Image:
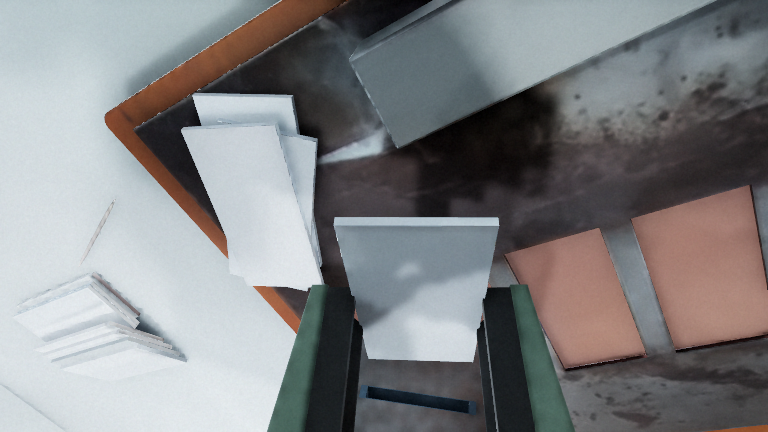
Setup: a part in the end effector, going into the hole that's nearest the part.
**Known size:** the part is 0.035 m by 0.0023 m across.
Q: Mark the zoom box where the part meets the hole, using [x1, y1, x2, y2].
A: [270, 32, 670, 432]
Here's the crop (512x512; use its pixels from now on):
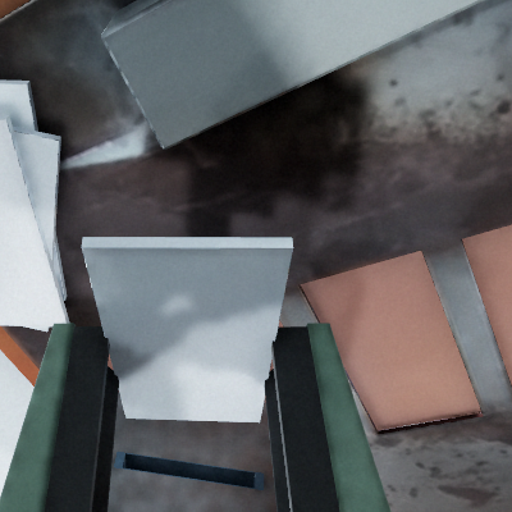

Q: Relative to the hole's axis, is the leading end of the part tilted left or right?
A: Right

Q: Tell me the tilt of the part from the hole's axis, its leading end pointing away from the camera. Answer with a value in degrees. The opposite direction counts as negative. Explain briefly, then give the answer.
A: If it were straight, the part would be seen about 36° from end-on
It's seen about 22° from end-on
Its back end leans 36 - 22 = 14° toward the camera, so its leading end points away from the camera
Final answer: 14

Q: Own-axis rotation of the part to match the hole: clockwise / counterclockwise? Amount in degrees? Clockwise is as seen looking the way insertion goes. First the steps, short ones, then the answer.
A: Across its leading end, its midline runs from (126, 414) to (259, 418)
Matched to the hole, that would run from (127, 408) to (259, 424)
So it's rolled about 6° counterclockwise
Final answer: 6 degrees clockwise

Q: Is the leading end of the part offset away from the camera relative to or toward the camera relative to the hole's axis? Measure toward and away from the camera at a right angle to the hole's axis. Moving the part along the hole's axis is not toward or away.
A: Away

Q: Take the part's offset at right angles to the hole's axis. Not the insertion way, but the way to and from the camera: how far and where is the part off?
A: 1.7 mm too far from the camera

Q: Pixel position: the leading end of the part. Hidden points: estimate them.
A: (192, 416)

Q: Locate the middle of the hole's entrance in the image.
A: (188, 470)

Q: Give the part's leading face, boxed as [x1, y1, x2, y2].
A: [126, 410, 259, 422]

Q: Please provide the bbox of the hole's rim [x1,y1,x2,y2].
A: [122, 453, 255, 488]

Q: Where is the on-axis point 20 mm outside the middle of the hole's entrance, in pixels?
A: (191, 427)

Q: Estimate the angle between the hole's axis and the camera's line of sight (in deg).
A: 32

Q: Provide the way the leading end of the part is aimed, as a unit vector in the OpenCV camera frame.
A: [0.07, 0.62, 0.78]

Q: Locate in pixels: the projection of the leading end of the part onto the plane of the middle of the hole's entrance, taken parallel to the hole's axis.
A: (188, 465)

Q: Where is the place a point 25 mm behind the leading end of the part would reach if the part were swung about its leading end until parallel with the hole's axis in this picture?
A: (196, 351)

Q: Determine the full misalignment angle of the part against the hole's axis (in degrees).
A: 15
